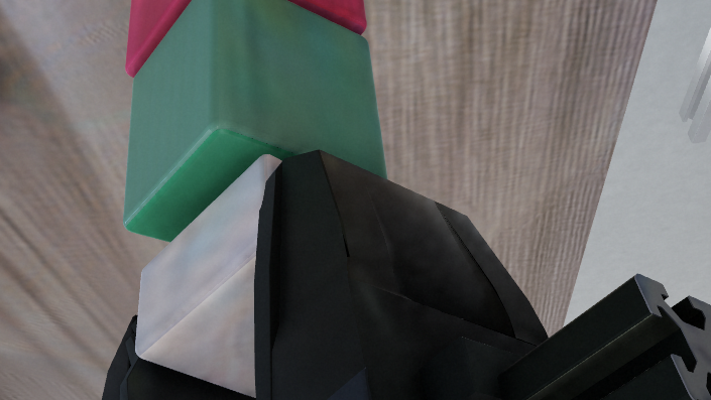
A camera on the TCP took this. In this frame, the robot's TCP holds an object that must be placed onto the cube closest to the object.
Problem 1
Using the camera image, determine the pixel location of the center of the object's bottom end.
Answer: (284, 252)
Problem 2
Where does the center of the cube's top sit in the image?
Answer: (255, 210)
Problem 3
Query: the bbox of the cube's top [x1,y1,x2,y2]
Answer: [116, 123, 397, 275]
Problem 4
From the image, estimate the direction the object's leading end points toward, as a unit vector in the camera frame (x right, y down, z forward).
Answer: [-0.09, -0.71, 0.70]
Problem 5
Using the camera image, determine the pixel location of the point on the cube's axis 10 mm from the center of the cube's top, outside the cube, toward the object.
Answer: (257, 271)
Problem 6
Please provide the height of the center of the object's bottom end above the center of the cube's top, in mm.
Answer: 6.0
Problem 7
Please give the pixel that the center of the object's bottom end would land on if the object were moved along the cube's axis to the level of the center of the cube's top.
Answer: (282, 217)
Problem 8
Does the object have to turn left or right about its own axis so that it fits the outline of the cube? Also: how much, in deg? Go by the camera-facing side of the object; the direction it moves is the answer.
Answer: 6° left
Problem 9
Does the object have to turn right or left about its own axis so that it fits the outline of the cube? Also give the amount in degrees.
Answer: 6° left
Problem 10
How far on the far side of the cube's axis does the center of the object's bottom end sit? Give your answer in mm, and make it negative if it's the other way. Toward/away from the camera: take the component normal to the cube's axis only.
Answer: +2.4
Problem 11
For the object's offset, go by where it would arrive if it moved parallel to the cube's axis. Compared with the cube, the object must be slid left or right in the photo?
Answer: Left
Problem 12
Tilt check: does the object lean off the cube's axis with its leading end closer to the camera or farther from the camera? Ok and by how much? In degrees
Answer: 11° farther
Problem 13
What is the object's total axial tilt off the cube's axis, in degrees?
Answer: 11
